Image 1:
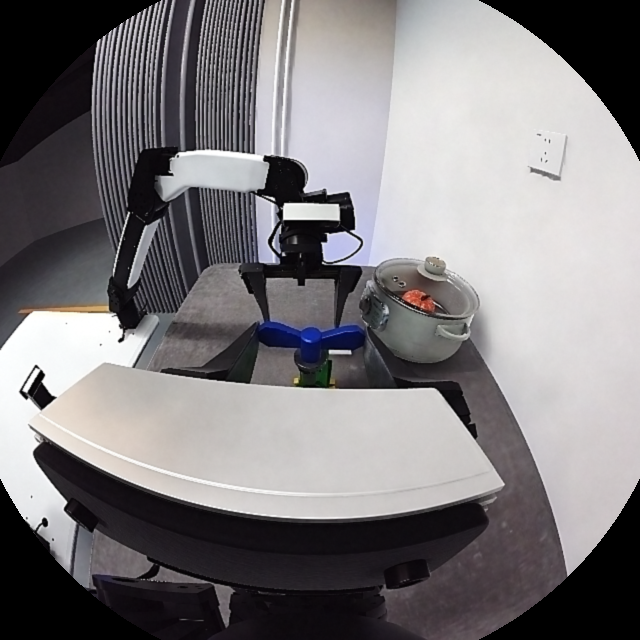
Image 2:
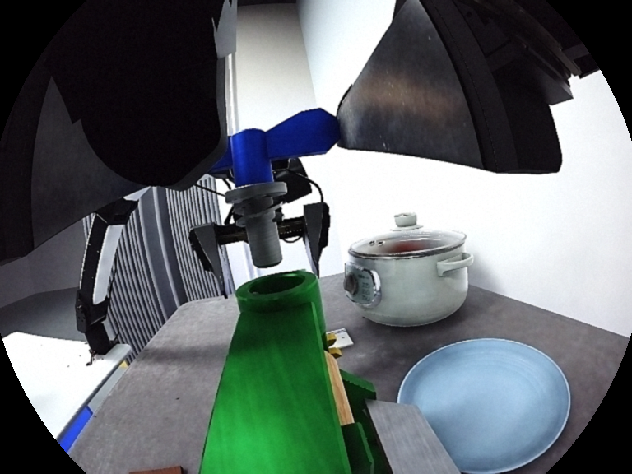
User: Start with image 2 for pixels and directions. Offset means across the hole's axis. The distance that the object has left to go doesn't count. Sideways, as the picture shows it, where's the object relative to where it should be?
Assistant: Too far left

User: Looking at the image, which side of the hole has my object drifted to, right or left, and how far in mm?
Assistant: Left, 1.3 mm

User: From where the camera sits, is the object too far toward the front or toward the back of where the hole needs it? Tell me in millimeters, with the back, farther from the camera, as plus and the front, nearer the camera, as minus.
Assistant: +10.5 mm
